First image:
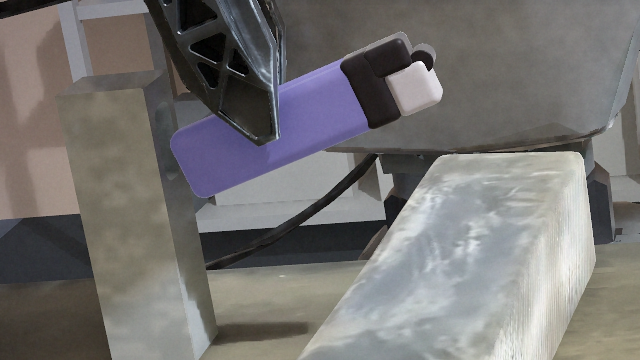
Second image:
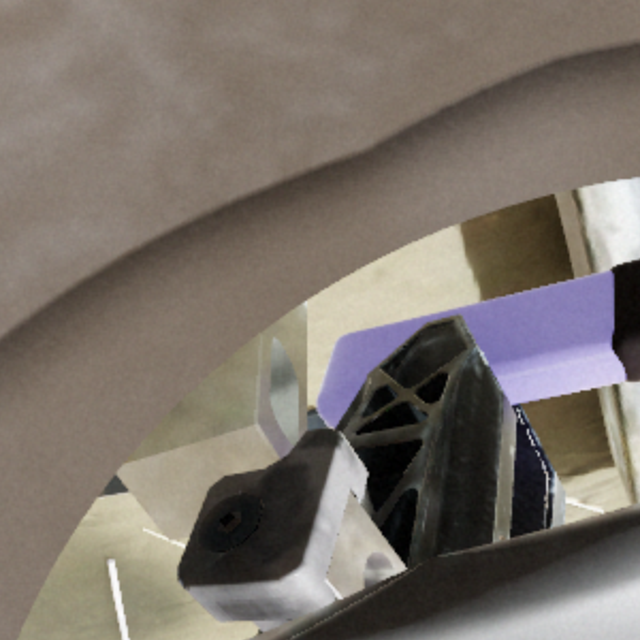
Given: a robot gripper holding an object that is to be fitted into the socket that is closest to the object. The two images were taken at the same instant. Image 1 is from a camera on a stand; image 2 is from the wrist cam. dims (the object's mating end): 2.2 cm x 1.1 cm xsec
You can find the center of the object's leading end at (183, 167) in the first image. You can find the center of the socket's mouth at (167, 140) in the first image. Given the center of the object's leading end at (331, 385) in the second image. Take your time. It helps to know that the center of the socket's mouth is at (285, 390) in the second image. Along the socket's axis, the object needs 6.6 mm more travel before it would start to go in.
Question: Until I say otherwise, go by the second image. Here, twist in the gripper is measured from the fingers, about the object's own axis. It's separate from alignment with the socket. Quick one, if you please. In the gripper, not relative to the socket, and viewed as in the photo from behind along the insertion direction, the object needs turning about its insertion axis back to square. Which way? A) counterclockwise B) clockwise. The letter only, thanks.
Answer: B
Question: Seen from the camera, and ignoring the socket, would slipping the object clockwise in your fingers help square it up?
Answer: Yes
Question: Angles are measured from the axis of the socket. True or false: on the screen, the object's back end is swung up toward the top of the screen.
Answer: False
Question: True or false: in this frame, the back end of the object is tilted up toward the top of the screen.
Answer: False
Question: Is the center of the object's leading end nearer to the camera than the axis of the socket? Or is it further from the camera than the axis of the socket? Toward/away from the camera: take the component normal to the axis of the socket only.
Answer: Further
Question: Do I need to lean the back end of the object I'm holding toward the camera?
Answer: No.
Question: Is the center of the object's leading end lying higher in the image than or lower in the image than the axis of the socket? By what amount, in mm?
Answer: Lower, 1.8 mm
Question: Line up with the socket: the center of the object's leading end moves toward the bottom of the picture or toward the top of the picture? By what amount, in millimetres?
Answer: Up, 1.8 mm
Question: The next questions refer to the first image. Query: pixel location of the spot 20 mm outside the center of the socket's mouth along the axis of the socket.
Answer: (229, 135)
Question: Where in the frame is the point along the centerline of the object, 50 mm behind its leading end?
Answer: (331, 104)
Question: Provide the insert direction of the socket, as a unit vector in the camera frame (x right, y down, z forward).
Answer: [-0.96, 0.07, 0.29]
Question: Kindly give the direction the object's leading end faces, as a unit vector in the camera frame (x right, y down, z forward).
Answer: [-0.89, 0.36, 0.28]
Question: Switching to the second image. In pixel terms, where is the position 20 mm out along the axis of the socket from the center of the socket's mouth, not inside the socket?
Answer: (384, 358)
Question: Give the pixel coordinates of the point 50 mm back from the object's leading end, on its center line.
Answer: (574, 334)
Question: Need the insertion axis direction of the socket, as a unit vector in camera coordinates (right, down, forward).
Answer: [-0.93, 0.34, 0.13]
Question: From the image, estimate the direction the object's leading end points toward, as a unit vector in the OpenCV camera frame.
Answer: [-0.87, 0.25, 0.41]
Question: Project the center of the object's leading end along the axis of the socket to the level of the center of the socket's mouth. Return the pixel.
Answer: (300, 395)
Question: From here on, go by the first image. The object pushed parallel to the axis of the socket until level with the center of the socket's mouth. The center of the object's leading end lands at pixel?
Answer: (163, 169)
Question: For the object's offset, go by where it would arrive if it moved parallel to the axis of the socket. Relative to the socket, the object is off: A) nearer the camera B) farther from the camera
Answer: A
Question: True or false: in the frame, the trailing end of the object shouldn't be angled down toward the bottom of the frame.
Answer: False
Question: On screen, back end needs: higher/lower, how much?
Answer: Lower, 18°
